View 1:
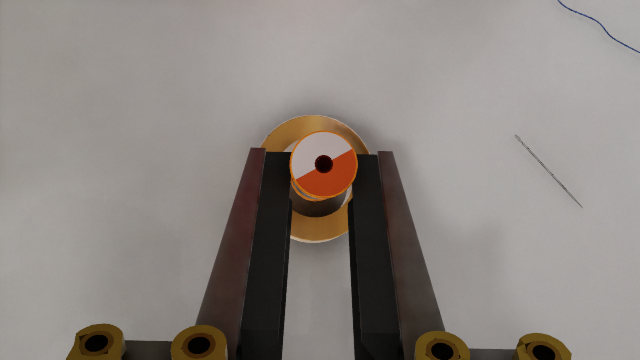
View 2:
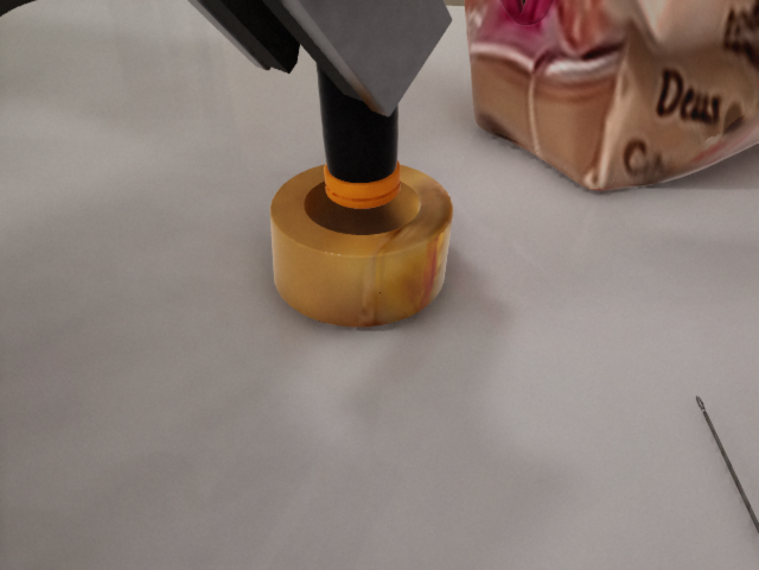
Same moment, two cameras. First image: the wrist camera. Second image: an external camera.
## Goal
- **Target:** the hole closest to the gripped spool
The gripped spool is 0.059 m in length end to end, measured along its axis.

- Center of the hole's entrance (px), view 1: [314, 177]
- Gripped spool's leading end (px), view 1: [315, 175]
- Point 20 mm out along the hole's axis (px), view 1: [317, 169]
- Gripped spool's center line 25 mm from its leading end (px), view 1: [318, 171]
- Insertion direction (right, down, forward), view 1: [-0.06, 0.12, 0.99]
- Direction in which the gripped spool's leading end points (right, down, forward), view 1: [-0.04, 0.05, 1.00]
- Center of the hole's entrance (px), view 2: [362, 202]
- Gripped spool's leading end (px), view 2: [363, 189]
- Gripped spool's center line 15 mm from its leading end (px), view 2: [360, 130]
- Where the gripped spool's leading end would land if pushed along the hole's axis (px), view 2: [362, 203]
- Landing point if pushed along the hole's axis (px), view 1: [314, 177]
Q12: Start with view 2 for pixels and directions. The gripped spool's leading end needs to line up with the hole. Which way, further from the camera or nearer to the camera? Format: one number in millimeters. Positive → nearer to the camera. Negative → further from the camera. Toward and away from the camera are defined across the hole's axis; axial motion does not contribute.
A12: 0
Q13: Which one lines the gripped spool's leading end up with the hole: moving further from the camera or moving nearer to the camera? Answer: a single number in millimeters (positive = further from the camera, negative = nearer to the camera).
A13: 0
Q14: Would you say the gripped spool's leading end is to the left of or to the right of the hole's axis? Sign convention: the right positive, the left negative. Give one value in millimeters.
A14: 0
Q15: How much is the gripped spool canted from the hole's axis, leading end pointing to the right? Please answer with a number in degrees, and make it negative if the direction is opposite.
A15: 3.7
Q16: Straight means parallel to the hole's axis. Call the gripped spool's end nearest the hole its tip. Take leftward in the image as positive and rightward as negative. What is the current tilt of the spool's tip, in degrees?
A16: -3.7°
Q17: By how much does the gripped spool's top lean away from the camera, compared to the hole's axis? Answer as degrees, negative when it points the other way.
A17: -2.4
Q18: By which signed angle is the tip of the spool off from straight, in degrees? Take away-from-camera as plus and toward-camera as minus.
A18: +2.4°
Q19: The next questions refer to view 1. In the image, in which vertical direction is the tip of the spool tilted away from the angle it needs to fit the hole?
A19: Up
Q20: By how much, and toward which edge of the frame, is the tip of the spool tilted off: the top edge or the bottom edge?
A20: 4.3° toward the top edge
